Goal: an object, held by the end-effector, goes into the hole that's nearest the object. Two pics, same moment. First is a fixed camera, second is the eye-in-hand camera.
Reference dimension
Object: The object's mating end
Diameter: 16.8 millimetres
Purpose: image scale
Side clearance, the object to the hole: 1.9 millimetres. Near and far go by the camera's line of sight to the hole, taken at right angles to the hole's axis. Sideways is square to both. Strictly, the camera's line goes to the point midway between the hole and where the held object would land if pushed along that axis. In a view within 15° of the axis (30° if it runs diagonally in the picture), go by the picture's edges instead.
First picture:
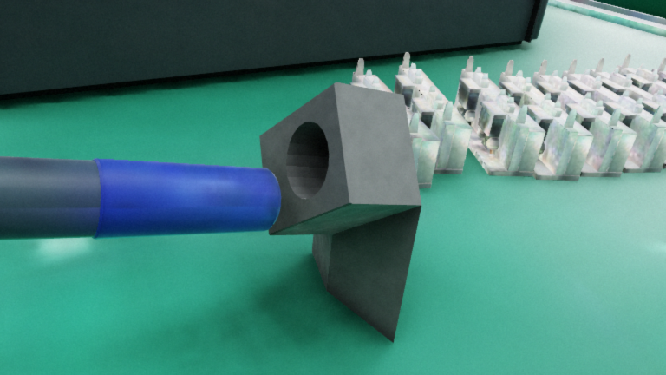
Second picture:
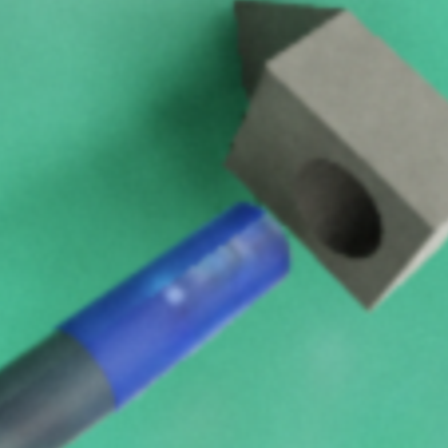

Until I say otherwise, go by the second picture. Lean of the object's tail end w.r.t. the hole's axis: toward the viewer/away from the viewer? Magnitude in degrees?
1° away
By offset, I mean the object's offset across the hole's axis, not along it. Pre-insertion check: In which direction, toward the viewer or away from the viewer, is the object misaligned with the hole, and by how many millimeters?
Away from the viewer, 10 mm
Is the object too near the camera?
No
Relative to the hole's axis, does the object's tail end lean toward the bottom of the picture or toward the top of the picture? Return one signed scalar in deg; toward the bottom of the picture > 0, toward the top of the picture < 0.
-1
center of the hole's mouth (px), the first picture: (306, 160)
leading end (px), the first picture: (267, 199)
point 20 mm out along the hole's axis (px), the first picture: (237, 154)
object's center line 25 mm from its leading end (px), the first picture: (172, 198)
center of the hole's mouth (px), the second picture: (336, 209)
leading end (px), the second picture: (262, 238)
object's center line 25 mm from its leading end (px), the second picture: (161, 313)
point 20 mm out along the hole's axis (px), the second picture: (261, 270)
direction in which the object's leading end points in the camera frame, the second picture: [0.79, -0.51, 0.34]
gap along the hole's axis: 9 mm
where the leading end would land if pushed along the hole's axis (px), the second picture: (295, 211)
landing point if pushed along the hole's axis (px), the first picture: (297, 200)
